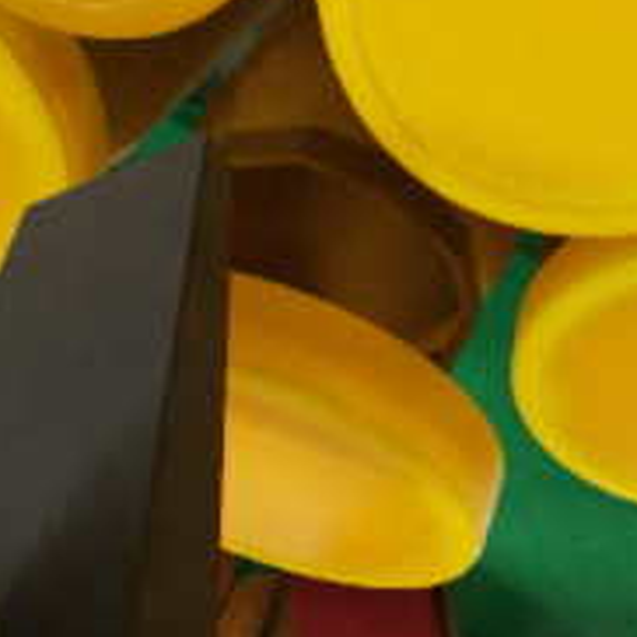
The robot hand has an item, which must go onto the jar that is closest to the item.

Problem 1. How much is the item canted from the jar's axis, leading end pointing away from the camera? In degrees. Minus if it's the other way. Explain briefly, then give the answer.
Leading end at (274, 416)
10 mm back along its center line: (245, 485)
If it were straight, that would be at (247, 480)
The difference has a component of 6.3 px farther from the camera
At about 4.05 px/mm, that's 6.3 / 4.05 = 1.6 mm
Its back end leans asin(1.6 / 10) = 9° that way, so its leading end points closer to the camera
So: -9
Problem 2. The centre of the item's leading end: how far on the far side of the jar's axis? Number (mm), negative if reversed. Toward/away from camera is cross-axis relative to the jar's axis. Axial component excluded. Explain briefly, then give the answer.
Leading end at (274, 416), jar at (303, 296)
Gap along the axis ≈ 26.6 mm
Pushed straight on, it lands at (333, 279)
Its miss has a component of 27.5 px closer to the camera
Scale that way ≈ 4.51 px/mm
Offset = 27.5 / 4.51 = 6.1 mm
So: -6.1
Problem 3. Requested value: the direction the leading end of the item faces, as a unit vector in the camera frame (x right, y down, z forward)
[0.32, -0.79, 0.51]
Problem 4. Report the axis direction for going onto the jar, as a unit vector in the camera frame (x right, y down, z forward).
[0.30, -0.71, 0.64]
